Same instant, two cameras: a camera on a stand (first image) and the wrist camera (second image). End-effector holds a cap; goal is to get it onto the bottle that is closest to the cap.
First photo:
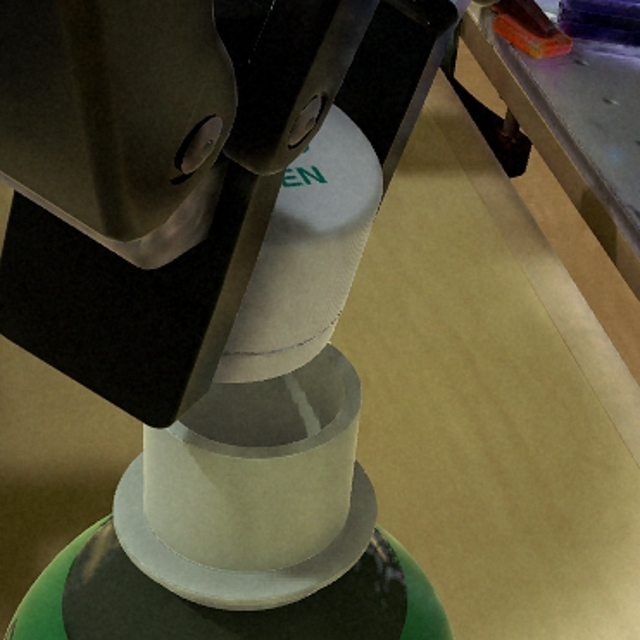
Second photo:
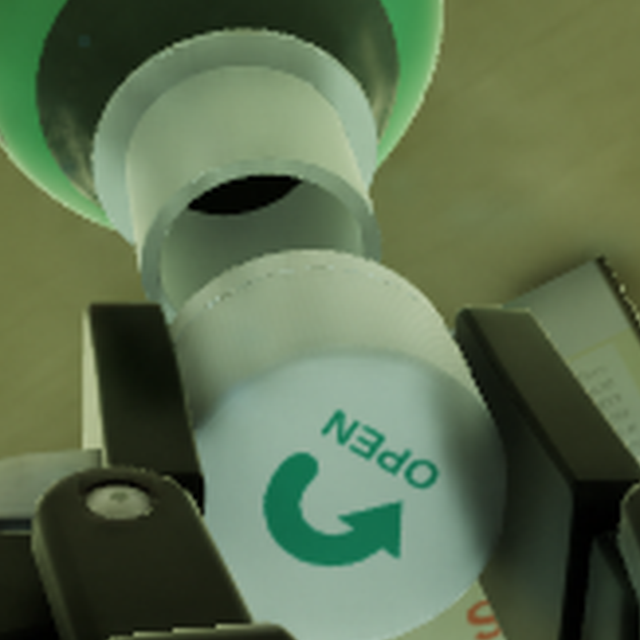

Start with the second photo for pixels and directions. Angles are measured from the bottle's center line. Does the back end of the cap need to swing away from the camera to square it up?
Yes
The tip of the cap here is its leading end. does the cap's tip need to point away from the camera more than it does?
no
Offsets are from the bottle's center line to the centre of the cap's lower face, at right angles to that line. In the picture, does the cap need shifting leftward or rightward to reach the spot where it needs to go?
It needs shifting leftward.
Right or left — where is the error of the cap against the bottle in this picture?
Right
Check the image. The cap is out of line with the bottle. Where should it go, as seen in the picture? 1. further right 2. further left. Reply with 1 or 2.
2
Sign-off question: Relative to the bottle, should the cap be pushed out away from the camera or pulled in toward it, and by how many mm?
In toward the camera, 6.3 mm
